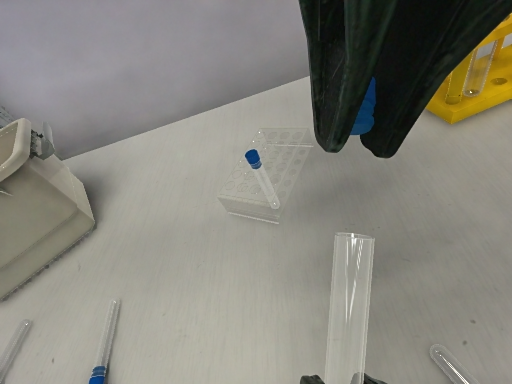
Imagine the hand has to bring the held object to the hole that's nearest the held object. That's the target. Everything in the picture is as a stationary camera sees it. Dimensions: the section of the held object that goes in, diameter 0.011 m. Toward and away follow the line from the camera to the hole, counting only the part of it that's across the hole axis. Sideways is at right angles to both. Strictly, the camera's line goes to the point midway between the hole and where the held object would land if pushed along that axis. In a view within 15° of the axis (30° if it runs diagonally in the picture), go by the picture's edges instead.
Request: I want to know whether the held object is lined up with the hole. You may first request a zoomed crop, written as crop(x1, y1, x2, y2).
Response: crop(240, 90, 450, 300)
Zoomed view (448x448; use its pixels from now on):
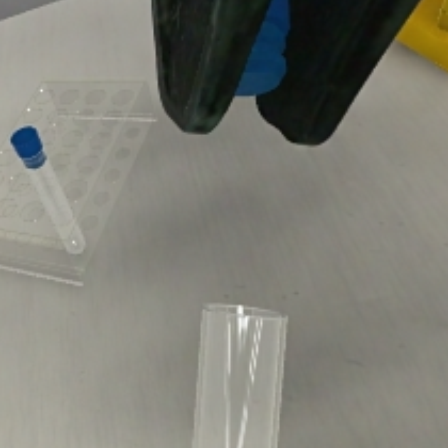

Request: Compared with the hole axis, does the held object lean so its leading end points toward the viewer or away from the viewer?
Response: Toward

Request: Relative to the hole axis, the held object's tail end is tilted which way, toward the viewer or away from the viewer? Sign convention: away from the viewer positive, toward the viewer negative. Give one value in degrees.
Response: 8.2

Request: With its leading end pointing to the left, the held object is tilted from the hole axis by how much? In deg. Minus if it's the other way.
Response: -5.4

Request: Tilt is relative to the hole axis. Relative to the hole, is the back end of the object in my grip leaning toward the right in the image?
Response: No

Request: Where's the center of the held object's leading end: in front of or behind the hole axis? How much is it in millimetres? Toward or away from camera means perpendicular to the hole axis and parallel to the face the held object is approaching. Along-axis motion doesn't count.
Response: Can't tell exactly from this view: probably between 7.0 mm in front and 6.0 mm behind. A closer look or another angle would help.
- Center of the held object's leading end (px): (248,84)
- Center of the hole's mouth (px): (243,310)
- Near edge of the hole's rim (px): (244,315)
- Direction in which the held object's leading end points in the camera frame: [-0.05, 0.98, -0.18]
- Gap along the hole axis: 35.2 mm
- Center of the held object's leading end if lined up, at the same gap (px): (261,80)
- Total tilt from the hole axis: 9.8 degrees
